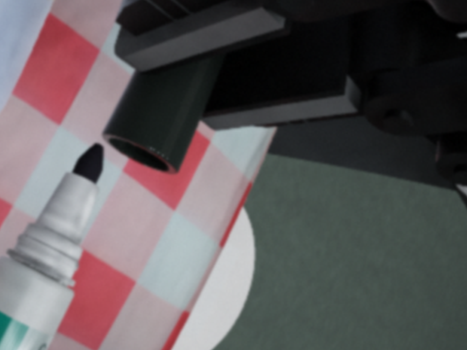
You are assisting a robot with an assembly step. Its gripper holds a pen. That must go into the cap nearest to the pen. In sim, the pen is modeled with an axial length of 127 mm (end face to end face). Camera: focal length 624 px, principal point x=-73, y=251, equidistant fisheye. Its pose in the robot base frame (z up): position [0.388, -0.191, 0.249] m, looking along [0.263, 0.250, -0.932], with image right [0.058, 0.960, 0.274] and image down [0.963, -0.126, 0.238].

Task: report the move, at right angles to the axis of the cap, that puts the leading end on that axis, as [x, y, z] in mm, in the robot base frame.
[3.8, 6.3, 2.4]
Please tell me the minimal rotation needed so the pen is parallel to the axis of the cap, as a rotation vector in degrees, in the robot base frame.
[2, 3, 1]
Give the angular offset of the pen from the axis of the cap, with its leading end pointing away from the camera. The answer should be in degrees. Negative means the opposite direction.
3
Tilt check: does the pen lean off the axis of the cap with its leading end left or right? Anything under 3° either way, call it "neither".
neither
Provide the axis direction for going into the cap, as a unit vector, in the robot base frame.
[-0.85, 0.52, 0.00]
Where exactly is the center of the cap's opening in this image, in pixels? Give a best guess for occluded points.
x=139, y=154
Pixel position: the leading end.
x=99, y=144
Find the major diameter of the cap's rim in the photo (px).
66
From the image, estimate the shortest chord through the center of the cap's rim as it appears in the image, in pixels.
13
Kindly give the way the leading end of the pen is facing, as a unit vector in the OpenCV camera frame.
[0.45, -0.89, -0.04]
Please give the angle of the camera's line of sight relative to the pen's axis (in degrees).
76
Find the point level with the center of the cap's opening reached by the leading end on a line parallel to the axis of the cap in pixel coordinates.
x=104, y=134
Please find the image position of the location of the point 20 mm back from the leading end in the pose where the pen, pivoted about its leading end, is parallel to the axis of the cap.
x=51, y=240
